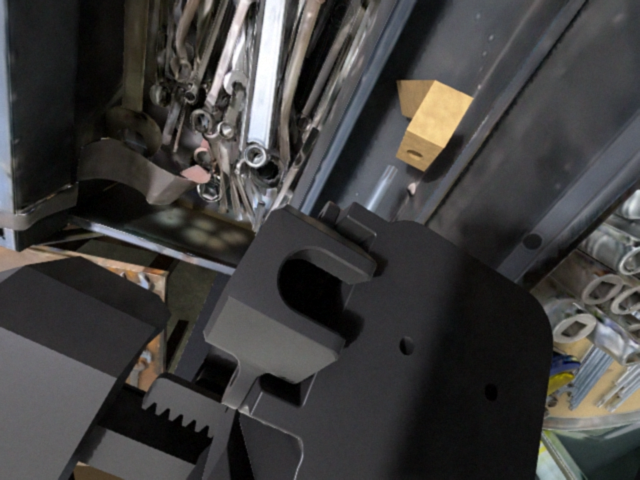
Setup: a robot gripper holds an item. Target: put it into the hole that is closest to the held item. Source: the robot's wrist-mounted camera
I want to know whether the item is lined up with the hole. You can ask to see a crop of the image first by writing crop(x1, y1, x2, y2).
crop(340, 120, 440, 220)
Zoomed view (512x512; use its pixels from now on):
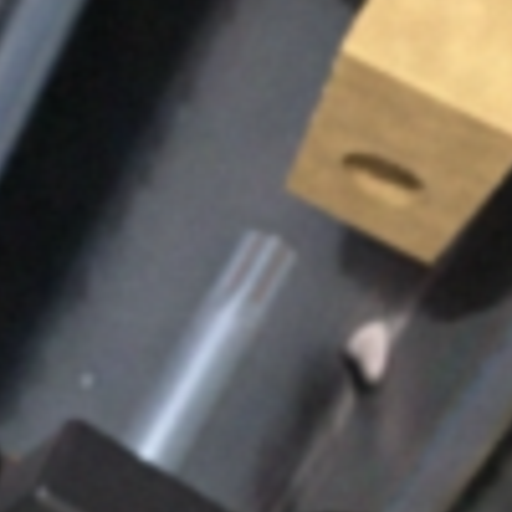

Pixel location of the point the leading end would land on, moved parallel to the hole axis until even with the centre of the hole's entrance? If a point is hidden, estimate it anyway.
[330, 146]

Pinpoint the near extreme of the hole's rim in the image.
[396, 163]

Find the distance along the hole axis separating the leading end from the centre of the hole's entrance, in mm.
14 mm

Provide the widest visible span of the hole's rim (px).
98 px

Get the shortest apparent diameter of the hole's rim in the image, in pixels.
38 px

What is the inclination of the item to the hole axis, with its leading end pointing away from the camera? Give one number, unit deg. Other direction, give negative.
5

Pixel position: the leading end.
[272, 245]

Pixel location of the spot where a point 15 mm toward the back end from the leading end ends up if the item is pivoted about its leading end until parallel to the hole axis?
[210, 352]

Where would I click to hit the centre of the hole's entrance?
[385, 180]

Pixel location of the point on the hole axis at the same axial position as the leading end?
[327, 279]

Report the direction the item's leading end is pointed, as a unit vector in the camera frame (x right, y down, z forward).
[0.51, -0.86, 0.04]
